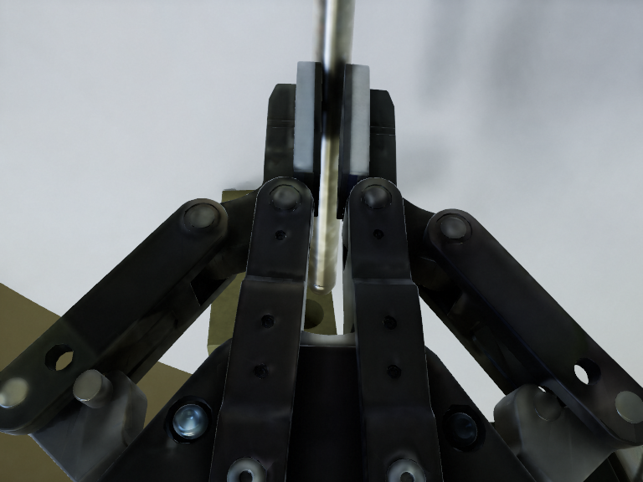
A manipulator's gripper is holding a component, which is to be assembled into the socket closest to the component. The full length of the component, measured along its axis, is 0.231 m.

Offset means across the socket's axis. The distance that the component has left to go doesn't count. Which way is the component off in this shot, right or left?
It's off to the right.

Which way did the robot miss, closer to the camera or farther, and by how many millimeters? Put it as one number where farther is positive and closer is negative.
-3 mm
